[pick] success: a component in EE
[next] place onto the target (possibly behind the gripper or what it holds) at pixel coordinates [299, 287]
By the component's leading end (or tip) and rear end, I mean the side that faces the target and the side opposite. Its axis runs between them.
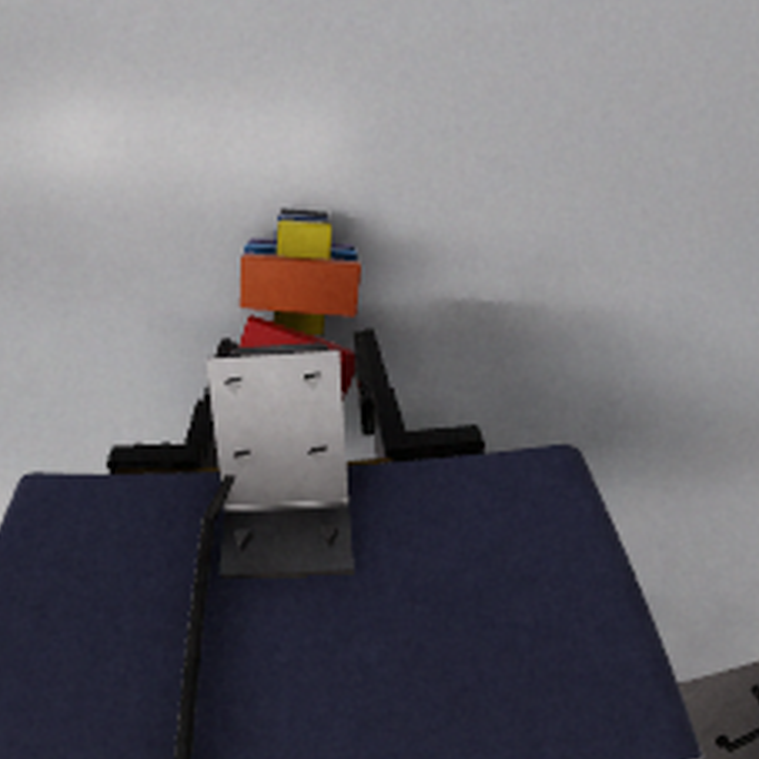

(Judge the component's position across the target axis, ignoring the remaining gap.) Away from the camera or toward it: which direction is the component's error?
Away from the camera.
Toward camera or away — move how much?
26 mm toward the camera.
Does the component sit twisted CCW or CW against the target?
It sits twisted 15° CW.
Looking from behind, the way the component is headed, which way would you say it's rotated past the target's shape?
Clockwise.
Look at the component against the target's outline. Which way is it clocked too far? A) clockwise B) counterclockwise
A
